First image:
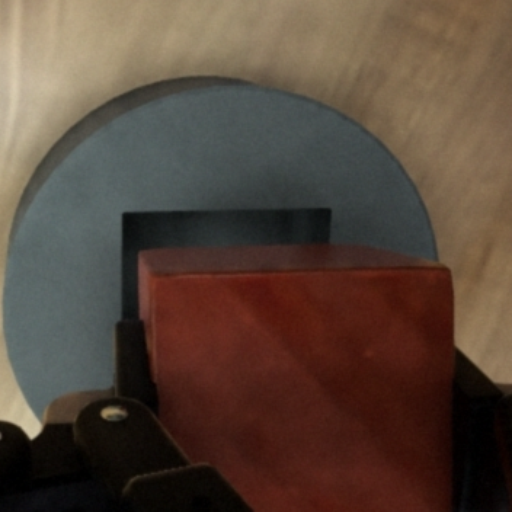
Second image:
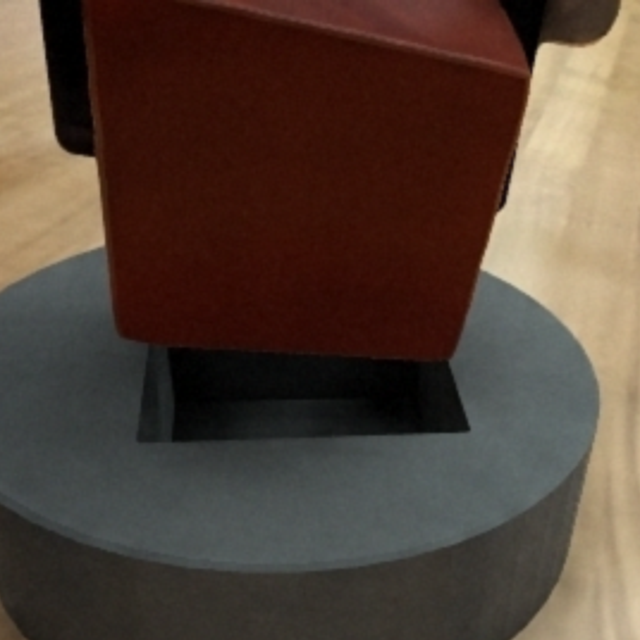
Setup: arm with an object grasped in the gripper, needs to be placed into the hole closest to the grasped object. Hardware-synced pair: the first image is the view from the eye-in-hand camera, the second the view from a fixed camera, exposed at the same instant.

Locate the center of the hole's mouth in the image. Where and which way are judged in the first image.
(223, 310)
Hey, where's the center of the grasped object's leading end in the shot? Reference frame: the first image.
(248, 353)
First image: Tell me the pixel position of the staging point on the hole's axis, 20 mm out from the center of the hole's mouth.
(244, 341)
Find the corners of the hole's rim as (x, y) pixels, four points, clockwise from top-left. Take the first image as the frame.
(121, 212), (332, 207), (317, 400), (120, 407)
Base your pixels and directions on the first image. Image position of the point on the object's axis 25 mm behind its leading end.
(270, 381)
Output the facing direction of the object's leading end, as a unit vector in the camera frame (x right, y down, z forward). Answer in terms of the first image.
[0.05, -0.09, 0.99]
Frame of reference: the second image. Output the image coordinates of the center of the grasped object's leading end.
(288, 257)
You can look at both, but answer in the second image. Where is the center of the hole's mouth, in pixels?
(305, 352)
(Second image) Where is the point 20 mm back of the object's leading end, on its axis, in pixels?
(297, 153)
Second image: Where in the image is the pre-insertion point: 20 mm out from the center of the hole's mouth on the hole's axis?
(301, 250)
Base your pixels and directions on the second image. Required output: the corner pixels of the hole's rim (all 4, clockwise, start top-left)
(157, 281), (424, 288), (471, 432), (134, 444)
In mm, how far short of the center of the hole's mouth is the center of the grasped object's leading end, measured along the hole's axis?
16.4 mm
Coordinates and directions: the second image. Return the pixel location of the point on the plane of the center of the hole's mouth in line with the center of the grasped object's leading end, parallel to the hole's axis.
(291, 339)
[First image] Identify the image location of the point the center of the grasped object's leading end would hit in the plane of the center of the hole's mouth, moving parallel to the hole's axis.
(231, 327)
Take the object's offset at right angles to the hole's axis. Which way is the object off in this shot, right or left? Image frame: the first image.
It's off to the right.
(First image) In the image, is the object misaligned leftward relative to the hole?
No
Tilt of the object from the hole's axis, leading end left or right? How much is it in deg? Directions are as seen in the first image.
6° right
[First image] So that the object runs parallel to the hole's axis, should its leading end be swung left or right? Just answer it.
left
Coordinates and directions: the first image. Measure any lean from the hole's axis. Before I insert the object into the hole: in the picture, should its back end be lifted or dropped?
Dropped
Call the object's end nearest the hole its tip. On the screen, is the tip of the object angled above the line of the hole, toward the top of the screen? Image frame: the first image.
No
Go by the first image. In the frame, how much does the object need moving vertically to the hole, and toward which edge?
4.5 mm, toward the top edge
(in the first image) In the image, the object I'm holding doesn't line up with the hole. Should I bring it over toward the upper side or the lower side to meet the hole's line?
upper
